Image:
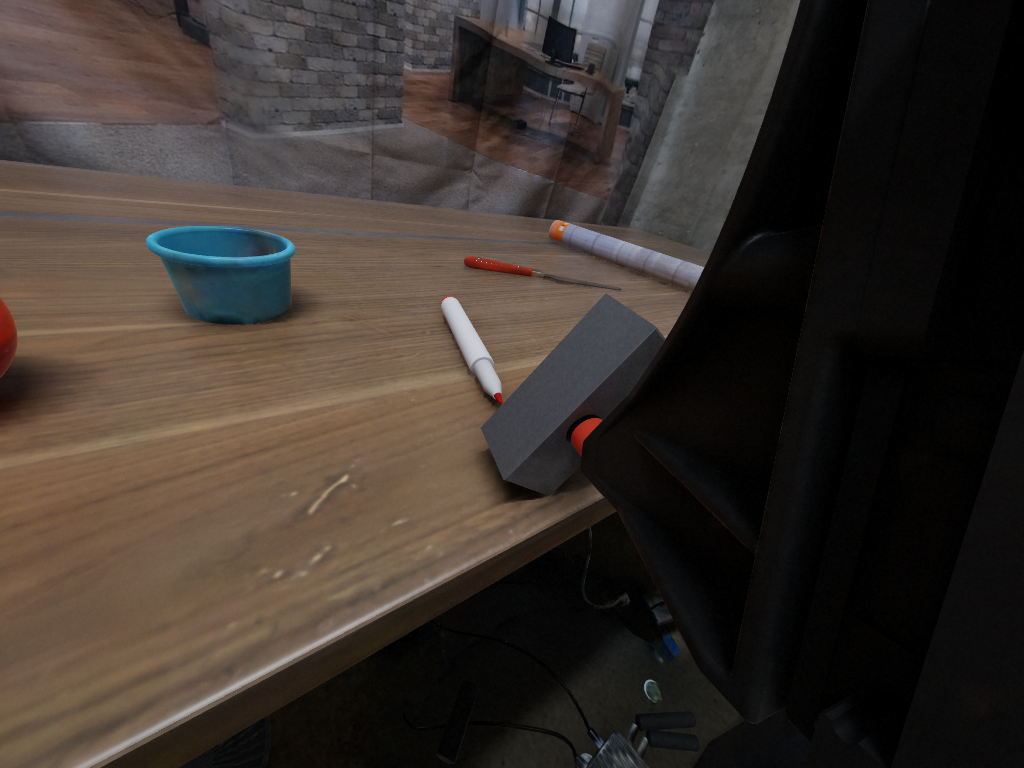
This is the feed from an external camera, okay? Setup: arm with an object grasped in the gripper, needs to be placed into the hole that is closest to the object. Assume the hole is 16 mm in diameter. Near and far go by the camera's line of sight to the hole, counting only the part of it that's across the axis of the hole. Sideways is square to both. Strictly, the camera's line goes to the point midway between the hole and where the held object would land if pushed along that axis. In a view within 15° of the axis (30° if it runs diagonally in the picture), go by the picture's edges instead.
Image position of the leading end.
(587, 432)

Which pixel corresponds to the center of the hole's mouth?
(584, 430)

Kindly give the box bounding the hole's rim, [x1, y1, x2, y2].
[566, 414, 602, 445]

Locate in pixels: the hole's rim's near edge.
(576, 420)

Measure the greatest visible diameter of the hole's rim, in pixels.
41

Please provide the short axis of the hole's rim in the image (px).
24

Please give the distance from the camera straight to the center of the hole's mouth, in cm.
14.5 cm

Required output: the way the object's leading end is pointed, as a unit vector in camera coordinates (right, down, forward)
[-0.34, -0.57, 0.75]

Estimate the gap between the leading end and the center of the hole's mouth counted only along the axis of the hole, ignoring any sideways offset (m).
0.0022

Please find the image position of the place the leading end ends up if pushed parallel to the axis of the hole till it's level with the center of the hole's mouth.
(584, 428)

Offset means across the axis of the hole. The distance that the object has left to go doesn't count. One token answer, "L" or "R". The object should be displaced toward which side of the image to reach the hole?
L

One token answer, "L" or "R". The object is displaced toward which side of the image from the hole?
R

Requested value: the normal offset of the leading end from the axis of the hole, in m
0.0009
